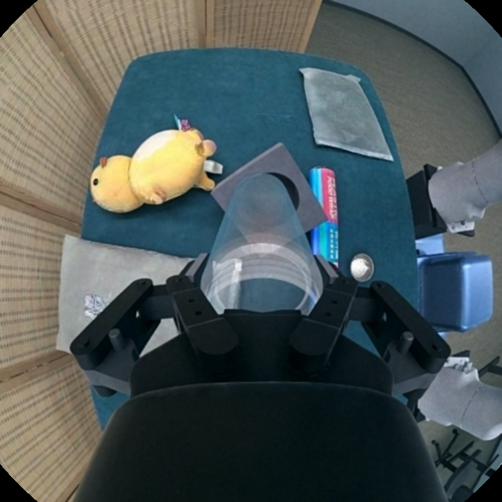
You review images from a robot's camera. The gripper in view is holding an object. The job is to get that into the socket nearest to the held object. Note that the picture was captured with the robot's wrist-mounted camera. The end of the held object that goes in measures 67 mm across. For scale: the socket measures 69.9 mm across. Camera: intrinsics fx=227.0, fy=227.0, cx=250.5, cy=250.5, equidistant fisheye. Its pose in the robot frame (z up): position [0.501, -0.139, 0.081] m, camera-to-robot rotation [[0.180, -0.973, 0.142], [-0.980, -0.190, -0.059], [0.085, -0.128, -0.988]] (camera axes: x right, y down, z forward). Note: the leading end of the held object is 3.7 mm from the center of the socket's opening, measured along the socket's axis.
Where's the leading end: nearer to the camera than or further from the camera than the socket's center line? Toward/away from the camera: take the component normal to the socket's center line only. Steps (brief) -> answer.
Leading end at [260, 199], socket at [271, 200]
Gap along the axis ≈ 3.7 mm
Pushed straight in, it lands at [260, 198]
Its miss has a component of 2.9 px nearer to the camera
Scale that way ≈ 0.78 px/mm
Offset = 2.9 / 0.78 = 3.7 mm
Final answer: nearer
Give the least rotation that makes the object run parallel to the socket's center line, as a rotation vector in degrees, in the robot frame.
[-1, 1, 0]
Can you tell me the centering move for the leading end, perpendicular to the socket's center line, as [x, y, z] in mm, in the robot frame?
[0.0, -13.4, 0.0]
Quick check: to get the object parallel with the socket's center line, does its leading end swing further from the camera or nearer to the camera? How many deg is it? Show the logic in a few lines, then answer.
Leading end at [260, 199]
50 mm back along its center line: [260, 213]
If it were straight, that would be at [260, 213]
The difference has a component of 0.8 px further from the camera
At about 0.93 px/mm, that's 0.8 / 0.93 = 0.9 mm
Its tail end leans asin(0.9 / 50) = 1° that way, so its leading end points nearer to the camera
Final answer: 1° further
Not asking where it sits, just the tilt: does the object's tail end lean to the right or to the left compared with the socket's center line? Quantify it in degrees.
1° right
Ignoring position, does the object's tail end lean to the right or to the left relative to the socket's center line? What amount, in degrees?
1° right
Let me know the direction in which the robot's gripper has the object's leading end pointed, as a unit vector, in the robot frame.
[0.62, 0.01, -0.78]
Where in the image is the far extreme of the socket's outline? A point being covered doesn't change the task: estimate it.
[272, 226]
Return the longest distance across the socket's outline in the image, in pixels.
57
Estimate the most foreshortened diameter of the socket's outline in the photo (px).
54
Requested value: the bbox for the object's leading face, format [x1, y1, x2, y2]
[233, 172, 287, 223]
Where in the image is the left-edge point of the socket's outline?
[242, 202]
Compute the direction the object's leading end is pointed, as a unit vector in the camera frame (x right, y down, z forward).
[0.03, -0.51, 0.86]
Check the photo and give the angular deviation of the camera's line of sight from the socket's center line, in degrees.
17
